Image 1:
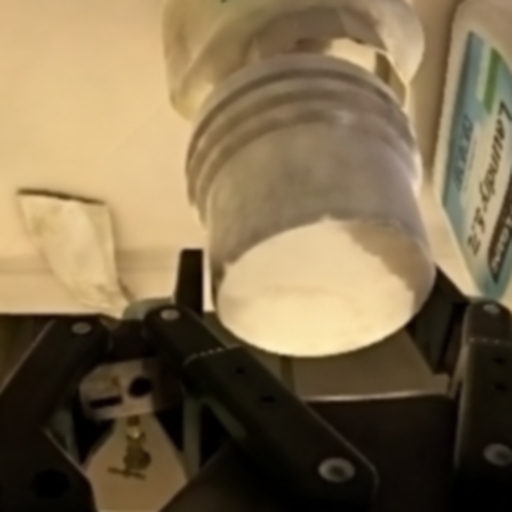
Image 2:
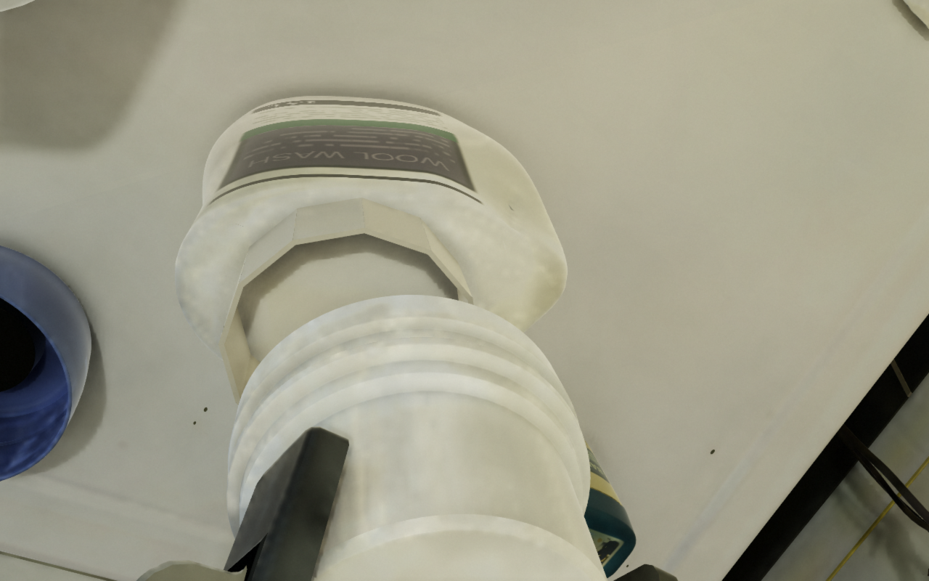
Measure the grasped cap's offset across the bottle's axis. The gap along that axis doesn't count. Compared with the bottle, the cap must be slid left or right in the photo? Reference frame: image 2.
Left
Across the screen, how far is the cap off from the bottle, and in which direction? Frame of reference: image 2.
10.4 mm to the right
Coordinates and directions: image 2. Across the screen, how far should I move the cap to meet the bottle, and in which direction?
10.4 mm to the left
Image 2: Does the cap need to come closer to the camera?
Yes.
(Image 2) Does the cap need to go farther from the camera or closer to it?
Closer to the camera, by 9.5 mm.
